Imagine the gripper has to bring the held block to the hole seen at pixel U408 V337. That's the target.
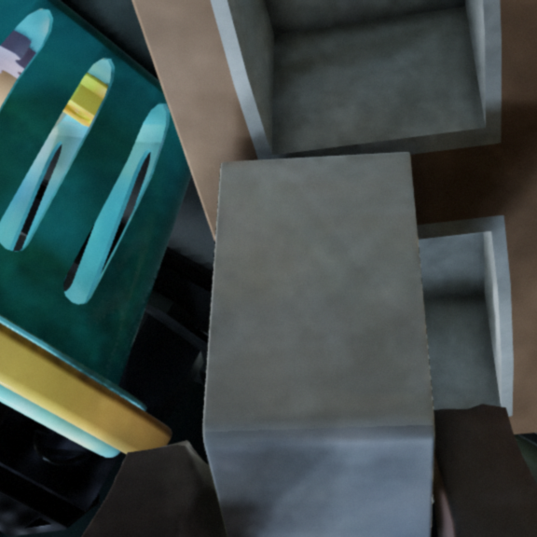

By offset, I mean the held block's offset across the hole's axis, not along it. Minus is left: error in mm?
-10.5 mm
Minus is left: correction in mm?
10.5 mm
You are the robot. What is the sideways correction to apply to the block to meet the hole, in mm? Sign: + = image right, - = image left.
+10.5 mm
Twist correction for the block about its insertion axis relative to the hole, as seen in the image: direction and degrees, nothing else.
counterclockwise 5°
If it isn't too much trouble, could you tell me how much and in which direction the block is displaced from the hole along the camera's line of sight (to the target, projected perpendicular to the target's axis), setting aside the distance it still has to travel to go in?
21.1 mm toward the camera
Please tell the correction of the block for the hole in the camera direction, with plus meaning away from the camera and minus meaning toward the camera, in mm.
+21.1 mm
